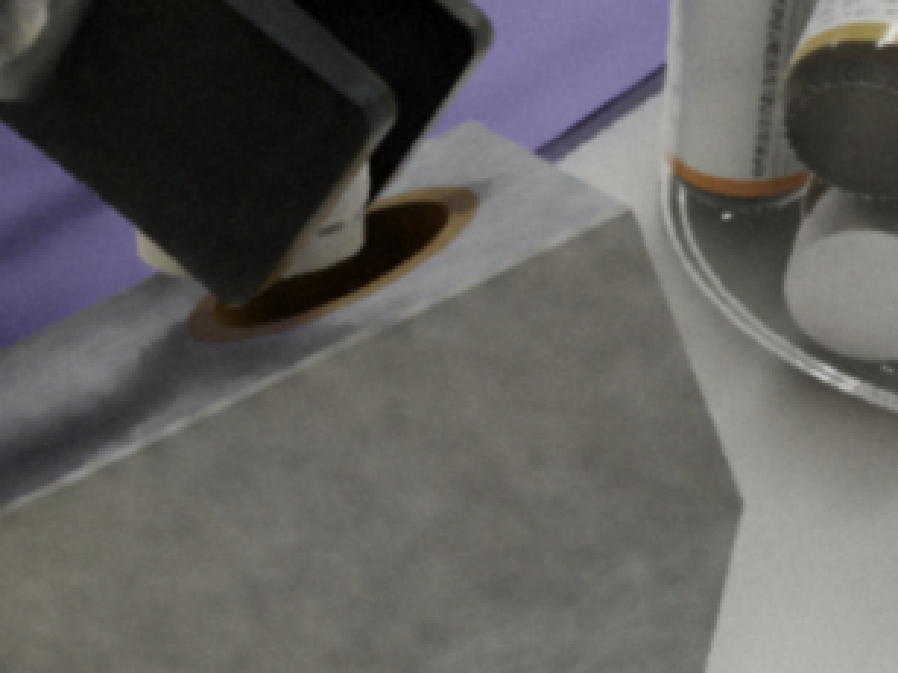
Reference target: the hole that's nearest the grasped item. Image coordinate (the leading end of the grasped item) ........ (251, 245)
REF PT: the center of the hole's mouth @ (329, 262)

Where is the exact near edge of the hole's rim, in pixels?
(347, 295)

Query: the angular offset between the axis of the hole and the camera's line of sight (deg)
74.5

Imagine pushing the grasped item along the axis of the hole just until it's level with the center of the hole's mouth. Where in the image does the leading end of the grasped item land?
(275, 297)

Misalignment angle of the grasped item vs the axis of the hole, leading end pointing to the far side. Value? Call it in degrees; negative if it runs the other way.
3.8

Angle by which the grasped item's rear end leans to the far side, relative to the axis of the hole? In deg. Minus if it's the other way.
-3.8

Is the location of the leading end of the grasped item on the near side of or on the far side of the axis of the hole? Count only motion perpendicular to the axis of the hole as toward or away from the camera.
near side

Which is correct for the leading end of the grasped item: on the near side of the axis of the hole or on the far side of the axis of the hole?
near side

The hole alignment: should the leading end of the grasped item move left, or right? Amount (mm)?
6 mm right

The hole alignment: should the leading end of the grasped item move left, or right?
right

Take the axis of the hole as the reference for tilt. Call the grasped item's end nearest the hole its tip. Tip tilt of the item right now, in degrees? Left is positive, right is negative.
+21.3°

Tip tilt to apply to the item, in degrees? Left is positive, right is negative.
-21.3°
